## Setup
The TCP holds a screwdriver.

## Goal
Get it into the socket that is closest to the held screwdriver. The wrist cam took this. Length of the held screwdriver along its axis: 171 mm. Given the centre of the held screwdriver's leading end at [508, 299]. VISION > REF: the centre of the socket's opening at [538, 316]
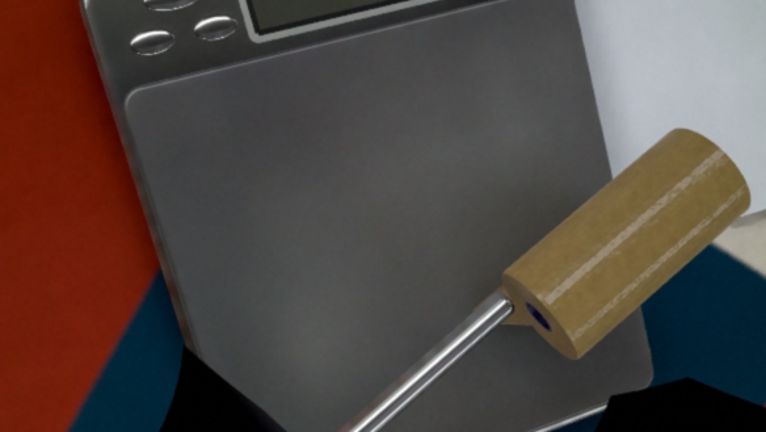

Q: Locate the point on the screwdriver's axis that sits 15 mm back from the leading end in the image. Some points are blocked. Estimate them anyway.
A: [439, 359]

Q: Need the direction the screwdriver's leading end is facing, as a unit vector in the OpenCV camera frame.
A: [0.75, -0.64, 0.16]

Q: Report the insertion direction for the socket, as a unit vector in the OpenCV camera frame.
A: [0.77, -0.63, 0.15]

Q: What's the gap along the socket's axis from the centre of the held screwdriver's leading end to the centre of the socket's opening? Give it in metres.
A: 0.0015 m

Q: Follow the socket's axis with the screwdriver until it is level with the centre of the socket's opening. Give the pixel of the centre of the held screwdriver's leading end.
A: [515, 293]

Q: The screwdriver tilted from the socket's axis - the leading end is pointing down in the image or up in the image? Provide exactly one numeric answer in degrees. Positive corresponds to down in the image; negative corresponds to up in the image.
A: -1

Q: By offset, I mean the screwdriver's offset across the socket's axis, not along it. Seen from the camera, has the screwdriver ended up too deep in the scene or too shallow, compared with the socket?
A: Too deep

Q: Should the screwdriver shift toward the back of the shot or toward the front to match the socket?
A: Toward the front

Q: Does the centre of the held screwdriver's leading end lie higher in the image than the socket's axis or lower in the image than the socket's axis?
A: higher

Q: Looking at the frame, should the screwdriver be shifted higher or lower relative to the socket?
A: Lower
